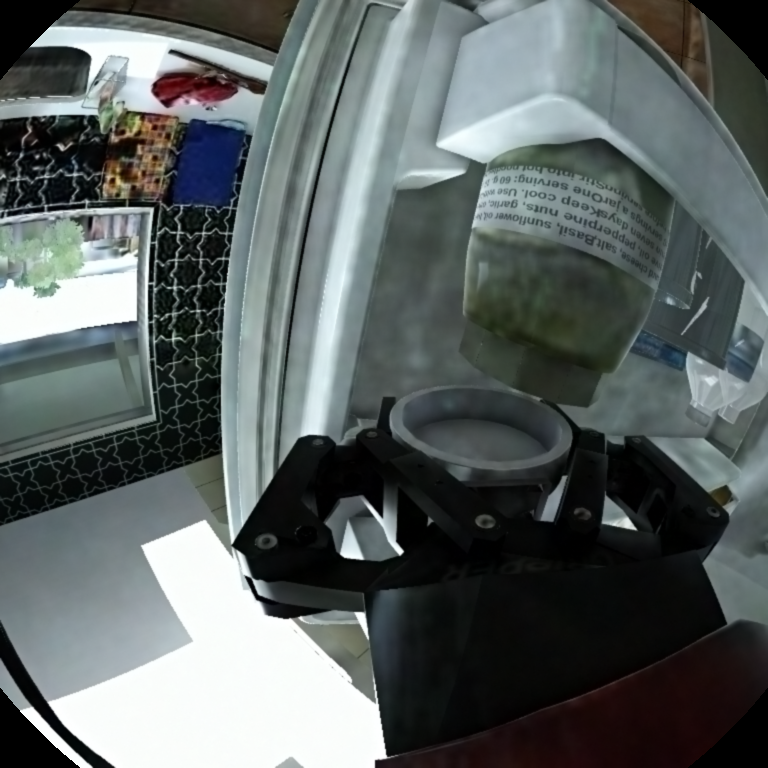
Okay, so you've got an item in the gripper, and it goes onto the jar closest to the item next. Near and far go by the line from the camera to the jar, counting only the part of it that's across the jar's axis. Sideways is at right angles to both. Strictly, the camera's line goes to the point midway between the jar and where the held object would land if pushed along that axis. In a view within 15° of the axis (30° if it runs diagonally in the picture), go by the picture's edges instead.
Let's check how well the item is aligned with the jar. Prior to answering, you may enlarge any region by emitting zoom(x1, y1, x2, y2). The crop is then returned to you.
zoom(180, 220, 570, 610)
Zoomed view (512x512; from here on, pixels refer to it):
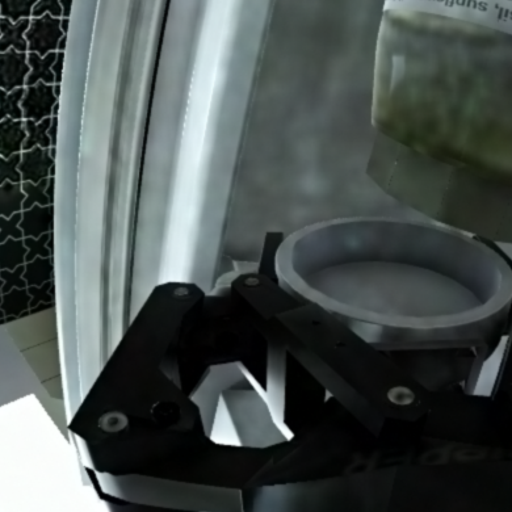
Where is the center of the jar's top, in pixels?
(458, 198)
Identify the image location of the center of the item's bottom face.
(397, 258)
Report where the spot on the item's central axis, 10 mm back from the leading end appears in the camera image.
(393, 287)
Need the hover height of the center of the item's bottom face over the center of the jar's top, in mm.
17.7
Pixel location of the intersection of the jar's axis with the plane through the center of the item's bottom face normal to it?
(440, 243)
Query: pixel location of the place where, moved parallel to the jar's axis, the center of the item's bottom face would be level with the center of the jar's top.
(416, 206)
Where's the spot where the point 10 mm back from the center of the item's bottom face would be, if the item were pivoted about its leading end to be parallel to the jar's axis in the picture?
(386, 285)
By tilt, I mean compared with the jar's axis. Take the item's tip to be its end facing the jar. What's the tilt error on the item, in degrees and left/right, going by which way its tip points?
12° left
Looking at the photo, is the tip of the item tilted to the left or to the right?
To the left.
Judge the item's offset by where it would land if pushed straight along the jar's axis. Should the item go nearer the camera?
No
